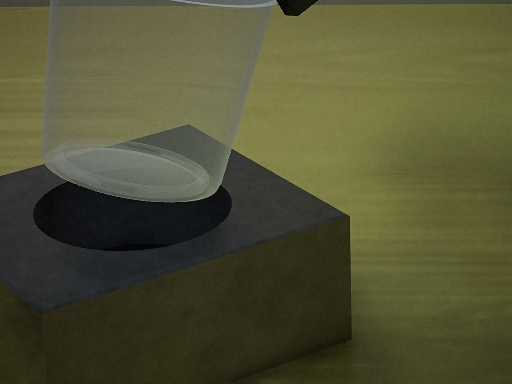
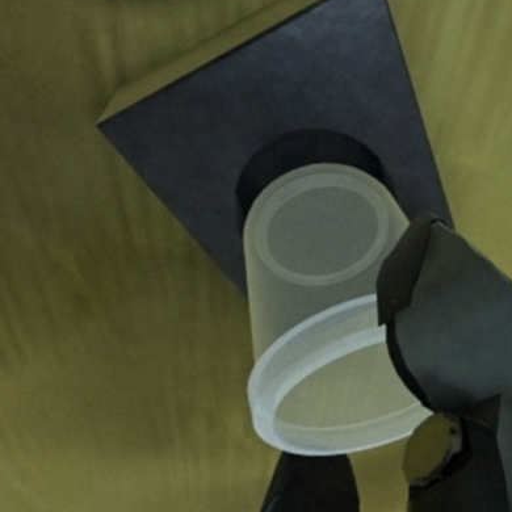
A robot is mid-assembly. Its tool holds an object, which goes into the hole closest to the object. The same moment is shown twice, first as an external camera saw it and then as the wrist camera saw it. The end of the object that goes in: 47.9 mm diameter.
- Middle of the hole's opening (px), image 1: (132, 207)
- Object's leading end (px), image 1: (130, 175)
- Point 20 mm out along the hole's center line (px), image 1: (127, 131)
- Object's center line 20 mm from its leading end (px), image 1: (143, 96)
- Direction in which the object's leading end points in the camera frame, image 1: [-0.19, 0.94, 0.28]
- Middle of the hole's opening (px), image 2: (320, 218)
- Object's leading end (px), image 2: (323, 231)
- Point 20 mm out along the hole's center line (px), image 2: (330, 251)
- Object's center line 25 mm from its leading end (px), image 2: (346, 296)
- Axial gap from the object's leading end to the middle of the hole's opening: 8.8 mm
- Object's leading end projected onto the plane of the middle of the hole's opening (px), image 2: (319, 217)
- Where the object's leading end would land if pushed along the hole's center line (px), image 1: (132, 207)
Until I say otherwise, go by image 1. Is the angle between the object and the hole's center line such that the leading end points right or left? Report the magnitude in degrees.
13.2° left
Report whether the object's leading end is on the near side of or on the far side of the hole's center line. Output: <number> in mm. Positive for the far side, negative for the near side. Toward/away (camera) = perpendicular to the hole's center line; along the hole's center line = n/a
-0.4
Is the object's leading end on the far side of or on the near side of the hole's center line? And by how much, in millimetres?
0.4 mm to the near side
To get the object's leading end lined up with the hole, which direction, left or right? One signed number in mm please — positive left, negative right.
-0.1
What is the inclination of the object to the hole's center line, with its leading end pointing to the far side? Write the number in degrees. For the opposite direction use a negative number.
-6.4
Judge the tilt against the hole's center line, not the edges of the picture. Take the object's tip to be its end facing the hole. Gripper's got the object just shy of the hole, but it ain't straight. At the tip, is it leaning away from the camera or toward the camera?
Toward
